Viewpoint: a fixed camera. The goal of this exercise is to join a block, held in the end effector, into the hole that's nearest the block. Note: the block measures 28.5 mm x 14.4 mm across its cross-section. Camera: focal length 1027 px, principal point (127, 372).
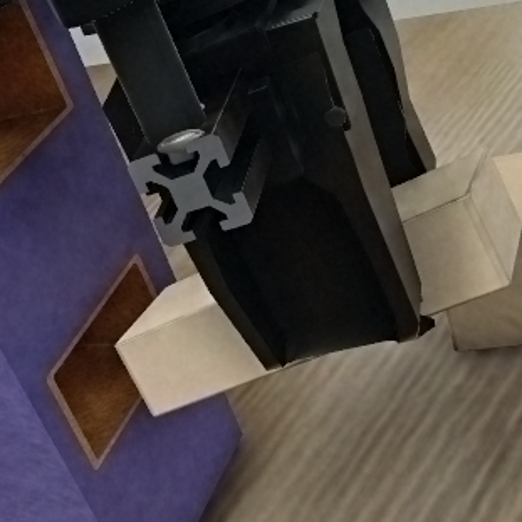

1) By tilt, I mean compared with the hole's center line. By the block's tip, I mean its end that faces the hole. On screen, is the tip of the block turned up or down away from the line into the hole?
down
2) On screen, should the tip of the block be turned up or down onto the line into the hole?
up
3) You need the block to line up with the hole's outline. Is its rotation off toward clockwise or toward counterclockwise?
It's off toward clockwise.
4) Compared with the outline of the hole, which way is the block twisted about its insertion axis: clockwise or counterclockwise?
It's twisted clockwise.
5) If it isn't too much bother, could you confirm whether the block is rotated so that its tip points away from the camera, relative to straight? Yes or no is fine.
No
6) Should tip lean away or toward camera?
away
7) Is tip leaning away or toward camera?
toward
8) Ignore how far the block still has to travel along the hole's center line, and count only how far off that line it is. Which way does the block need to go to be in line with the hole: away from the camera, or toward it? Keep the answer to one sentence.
It needs to go away from the camera.
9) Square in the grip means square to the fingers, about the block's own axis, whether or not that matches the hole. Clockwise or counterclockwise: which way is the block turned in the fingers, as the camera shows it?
clockwise
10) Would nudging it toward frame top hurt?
Yes
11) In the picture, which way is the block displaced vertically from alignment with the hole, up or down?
Up
